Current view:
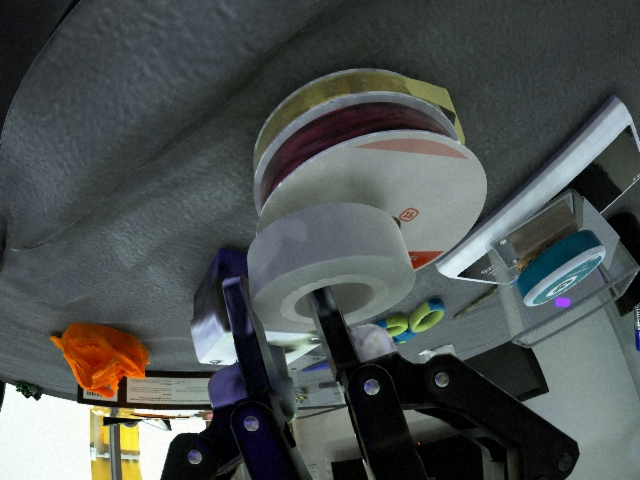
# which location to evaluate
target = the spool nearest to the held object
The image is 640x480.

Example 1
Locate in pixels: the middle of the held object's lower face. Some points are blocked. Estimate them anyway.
(324, 253)
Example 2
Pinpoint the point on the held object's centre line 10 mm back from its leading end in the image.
(330, 277)
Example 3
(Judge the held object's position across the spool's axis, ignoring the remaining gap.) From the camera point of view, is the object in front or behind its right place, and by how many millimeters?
In front, 15.6 mm
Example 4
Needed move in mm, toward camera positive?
-15.6 mm
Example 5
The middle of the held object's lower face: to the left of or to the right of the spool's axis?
Left
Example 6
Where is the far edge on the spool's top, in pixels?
(386, 282)
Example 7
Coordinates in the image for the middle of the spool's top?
(378, 232)
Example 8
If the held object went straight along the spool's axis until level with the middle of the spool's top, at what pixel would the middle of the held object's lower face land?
(318, 225)
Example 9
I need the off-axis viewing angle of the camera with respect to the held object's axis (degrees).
59
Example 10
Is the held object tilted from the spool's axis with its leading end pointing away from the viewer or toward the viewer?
Toward
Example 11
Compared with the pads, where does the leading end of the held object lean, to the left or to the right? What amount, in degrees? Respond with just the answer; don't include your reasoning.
8° right
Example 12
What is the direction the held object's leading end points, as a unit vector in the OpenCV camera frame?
[-0.17, -0.82, 0.55]
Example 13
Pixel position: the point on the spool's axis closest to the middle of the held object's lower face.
(387, 257)
